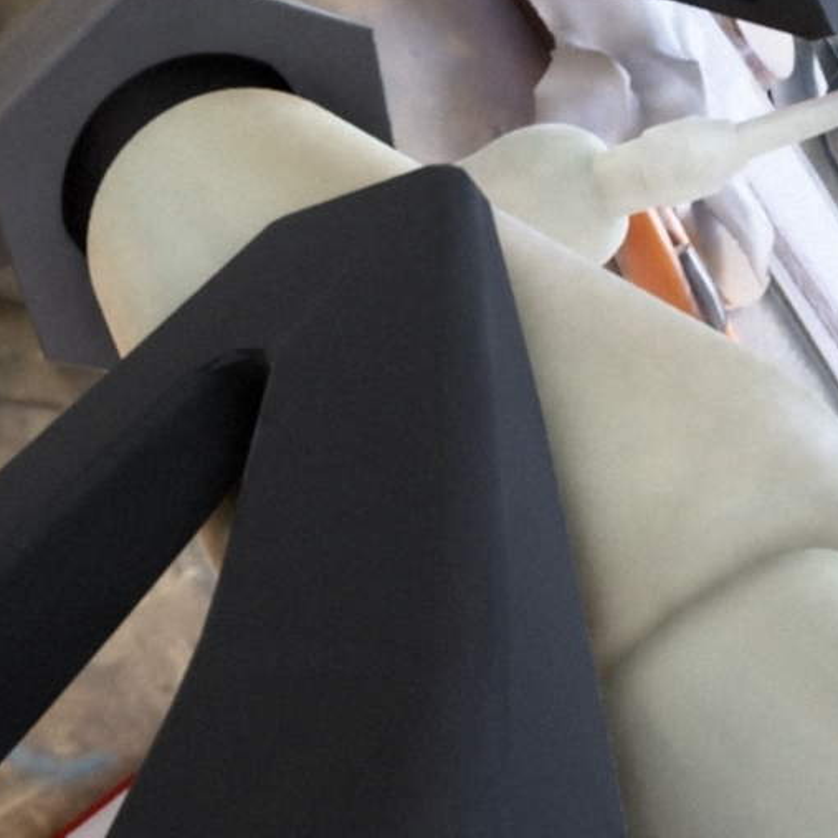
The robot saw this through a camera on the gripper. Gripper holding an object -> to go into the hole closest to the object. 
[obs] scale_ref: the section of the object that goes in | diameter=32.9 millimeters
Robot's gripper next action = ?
Move the object 1.2 mm to the left and 1.9 mm toward the top of the picture. Then slide it straight in.

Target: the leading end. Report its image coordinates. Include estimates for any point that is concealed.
x=236, y=234

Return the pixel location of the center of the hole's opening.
x=208, y=198

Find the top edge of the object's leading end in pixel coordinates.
x=230, y=87

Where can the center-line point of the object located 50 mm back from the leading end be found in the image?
x=449, y=470

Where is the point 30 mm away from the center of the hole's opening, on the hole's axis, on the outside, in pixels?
x=290, y=300

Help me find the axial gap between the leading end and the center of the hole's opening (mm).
7.2 mm

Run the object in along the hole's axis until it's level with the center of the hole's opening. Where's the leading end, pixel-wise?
x=219, y=213

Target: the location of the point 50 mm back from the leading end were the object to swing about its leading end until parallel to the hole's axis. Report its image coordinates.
x=441, y=481
